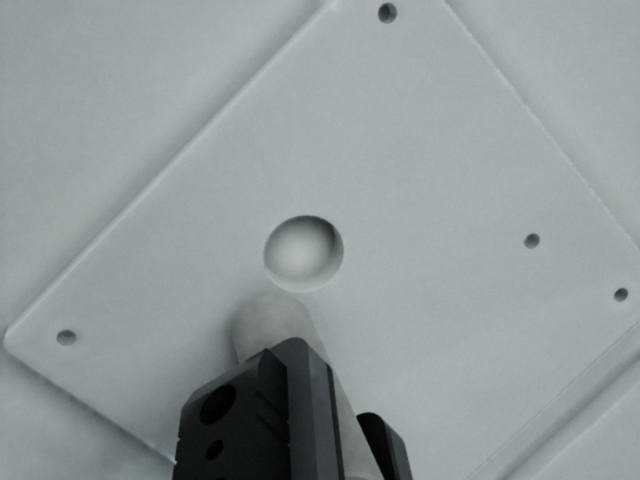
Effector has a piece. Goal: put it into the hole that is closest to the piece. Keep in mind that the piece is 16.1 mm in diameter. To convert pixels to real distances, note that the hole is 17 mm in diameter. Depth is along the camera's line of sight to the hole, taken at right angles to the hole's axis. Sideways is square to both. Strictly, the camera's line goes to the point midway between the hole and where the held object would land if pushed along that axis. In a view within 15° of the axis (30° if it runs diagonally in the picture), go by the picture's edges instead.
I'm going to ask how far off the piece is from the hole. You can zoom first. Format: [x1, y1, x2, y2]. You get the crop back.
[100, 180, 400, 480]
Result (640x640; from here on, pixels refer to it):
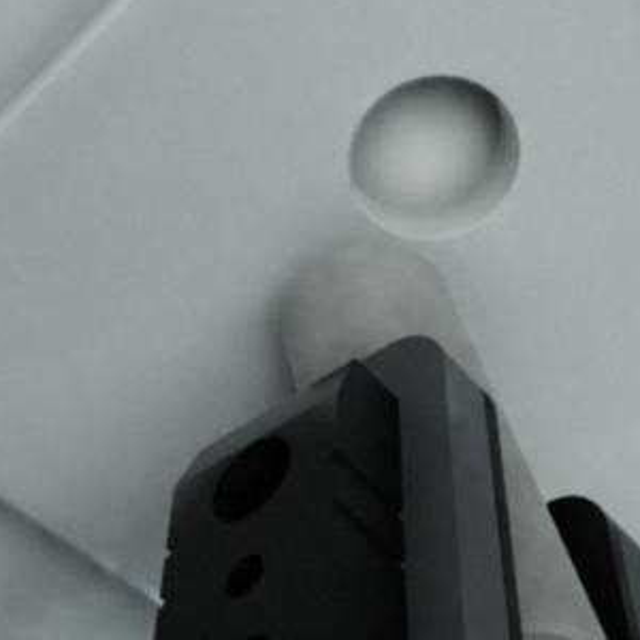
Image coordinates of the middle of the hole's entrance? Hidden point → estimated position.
(435, 159)
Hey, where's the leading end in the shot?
(366, 315)
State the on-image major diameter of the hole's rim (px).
175
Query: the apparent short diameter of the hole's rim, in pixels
157
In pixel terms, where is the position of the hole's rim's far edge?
(465, 231)
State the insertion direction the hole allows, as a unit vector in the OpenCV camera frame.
[-0.22, -0.35, 0.91]
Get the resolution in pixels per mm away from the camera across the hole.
9.2
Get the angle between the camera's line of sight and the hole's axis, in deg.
25
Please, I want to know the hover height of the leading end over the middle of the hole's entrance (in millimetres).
8.9
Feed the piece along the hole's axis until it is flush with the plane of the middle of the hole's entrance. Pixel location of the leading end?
(352, 274)
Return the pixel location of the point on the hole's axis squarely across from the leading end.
(454, 194)
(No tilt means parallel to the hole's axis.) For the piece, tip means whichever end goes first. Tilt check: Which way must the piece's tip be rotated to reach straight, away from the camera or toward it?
The tip must be rotated 6° away from the camera.
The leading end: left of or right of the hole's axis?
Left
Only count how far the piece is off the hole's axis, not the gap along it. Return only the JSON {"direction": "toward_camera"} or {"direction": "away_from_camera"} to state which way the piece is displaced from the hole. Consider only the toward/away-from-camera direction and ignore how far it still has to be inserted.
{"direction": "away_from_camera"}
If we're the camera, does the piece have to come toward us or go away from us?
toward us
